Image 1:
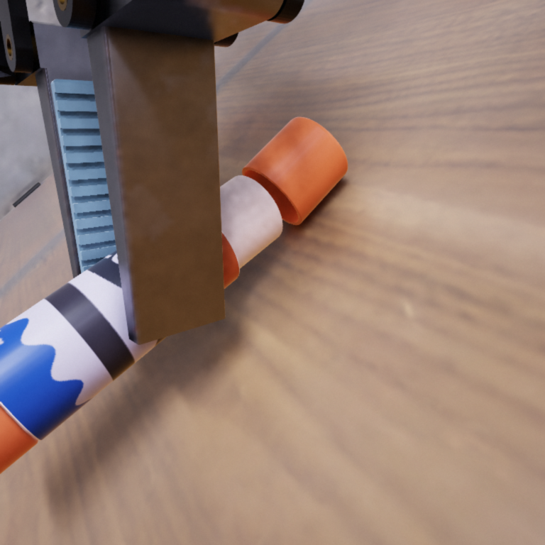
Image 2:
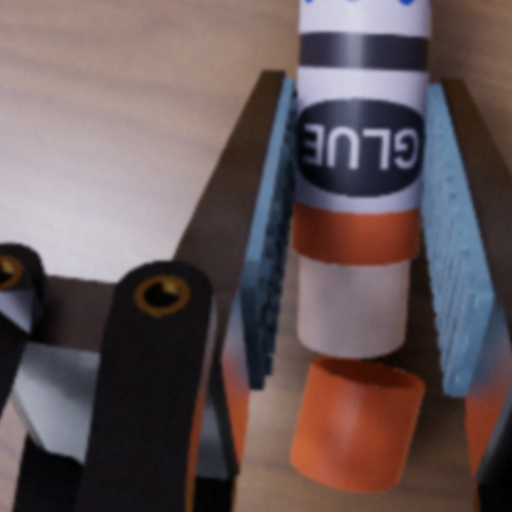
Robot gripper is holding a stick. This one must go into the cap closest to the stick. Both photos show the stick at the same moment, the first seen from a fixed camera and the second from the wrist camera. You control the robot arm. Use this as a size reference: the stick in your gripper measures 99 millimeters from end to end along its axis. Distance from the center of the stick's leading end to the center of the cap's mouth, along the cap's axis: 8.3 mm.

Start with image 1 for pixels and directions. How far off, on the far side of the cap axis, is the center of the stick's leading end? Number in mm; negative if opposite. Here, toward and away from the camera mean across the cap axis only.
-7.4

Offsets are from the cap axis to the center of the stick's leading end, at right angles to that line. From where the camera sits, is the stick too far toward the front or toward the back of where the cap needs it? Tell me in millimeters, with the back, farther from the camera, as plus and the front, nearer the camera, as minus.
-7.4 mm

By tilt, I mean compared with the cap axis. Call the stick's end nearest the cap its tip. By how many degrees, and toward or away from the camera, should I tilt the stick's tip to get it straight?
16 degrees, toward the camera.

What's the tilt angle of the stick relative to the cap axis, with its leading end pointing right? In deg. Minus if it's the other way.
8

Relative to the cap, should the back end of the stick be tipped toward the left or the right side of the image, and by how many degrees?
Toward the right side, 8 degrees
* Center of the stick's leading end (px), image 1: x=255, y=208
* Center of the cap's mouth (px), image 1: x=271, y=197
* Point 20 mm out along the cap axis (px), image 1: x=229, y=240
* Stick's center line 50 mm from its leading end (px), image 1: x=122, y=307
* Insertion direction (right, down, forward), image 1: [0.66, -0.73, 0.18]
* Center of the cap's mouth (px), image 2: x=368, y=372
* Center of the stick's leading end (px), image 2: x=351, y=335
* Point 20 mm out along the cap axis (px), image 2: x=388, y=287
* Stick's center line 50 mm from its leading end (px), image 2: x=362, y=103
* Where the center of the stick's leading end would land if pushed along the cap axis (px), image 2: x=342, y=371
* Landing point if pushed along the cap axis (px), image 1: x=273, y=189
